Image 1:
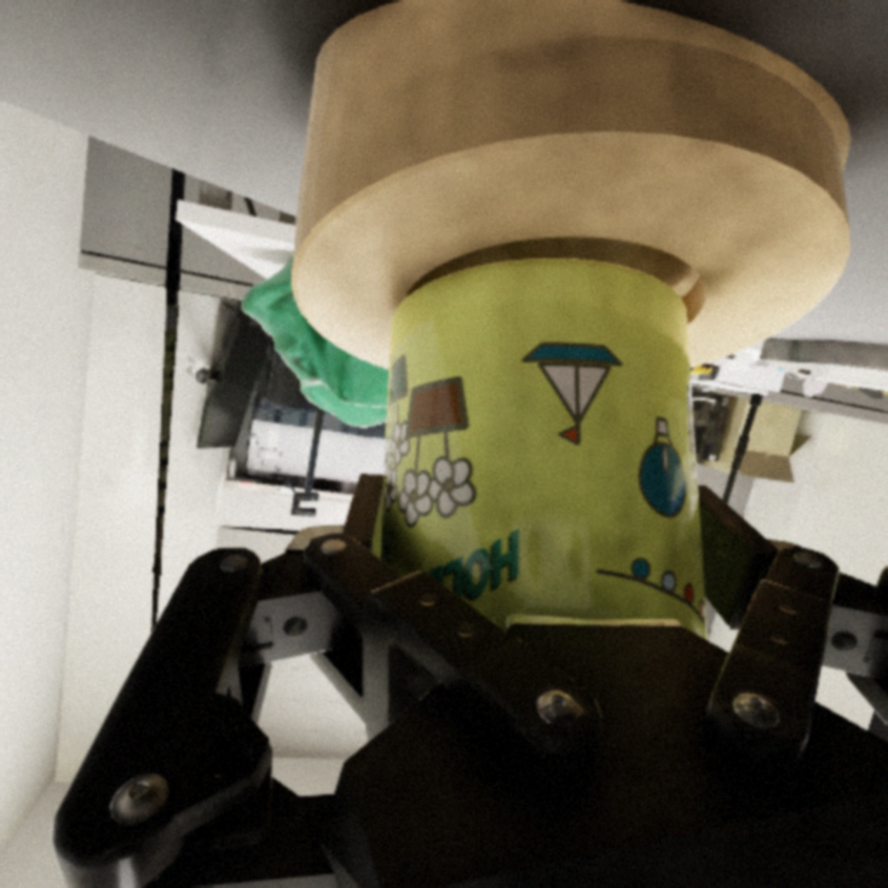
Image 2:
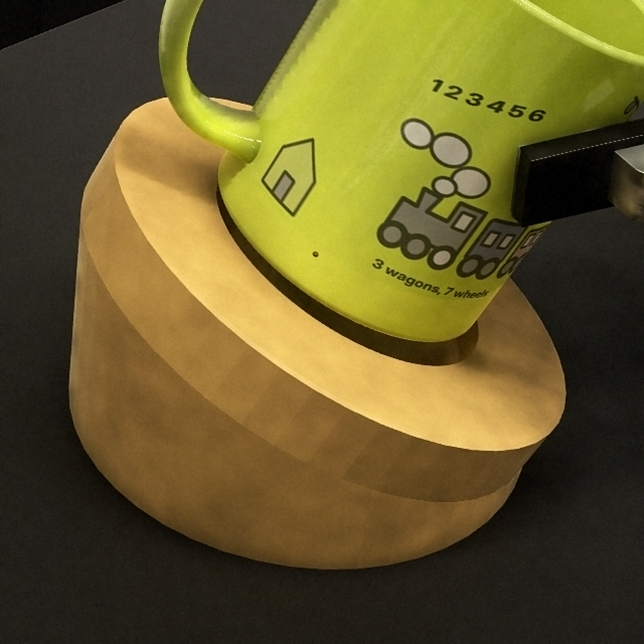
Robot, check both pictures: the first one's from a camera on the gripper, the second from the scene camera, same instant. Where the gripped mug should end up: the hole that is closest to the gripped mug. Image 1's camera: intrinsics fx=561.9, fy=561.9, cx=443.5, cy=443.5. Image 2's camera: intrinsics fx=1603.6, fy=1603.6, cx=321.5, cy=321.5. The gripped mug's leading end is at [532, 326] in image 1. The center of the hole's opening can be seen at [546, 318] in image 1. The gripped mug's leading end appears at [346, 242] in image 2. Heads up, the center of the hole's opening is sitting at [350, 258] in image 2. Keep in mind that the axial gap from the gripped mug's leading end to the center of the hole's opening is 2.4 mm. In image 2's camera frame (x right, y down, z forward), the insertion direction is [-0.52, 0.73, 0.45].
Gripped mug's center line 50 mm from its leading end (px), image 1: [533, 494]
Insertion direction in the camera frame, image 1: [0.03, -0.98, 0.20]
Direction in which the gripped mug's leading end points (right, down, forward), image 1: [0.02, -0.98, 0.19]
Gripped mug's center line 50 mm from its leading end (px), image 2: [442, 101]
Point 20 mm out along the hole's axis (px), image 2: [388, 204]
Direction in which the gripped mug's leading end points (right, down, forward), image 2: [-0.50, 0.73, 0.46]
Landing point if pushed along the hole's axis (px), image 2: [342, 249]
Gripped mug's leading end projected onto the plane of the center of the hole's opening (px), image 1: [532, 319]
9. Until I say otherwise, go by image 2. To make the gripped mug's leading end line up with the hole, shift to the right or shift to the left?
Right
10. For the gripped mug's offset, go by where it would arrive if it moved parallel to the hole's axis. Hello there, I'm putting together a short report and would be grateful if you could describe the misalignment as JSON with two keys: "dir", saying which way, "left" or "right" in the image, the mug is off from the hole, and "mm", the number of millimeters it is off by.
{"dir": "left", "mm": 3.5}
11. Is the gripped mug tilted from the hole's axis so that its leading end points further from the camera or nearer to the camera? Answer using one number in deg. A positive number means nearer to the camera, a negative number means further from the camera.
-0.7
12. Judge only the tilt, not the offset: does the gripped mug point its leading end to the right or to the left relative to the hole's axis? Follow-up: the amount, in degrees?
Right, 0.6°
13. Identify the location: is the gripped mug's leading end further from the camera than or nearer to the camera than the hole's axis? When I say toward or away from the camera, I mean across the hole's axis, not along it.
Further
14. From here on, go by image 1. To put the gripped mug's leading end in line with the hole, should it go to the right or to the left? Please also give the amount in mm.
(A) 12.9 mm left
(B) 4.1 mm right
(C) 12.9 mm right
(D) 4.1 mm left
B
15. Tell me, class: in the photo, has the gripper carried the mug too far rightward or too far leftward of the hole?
It has carried it too far leftward.
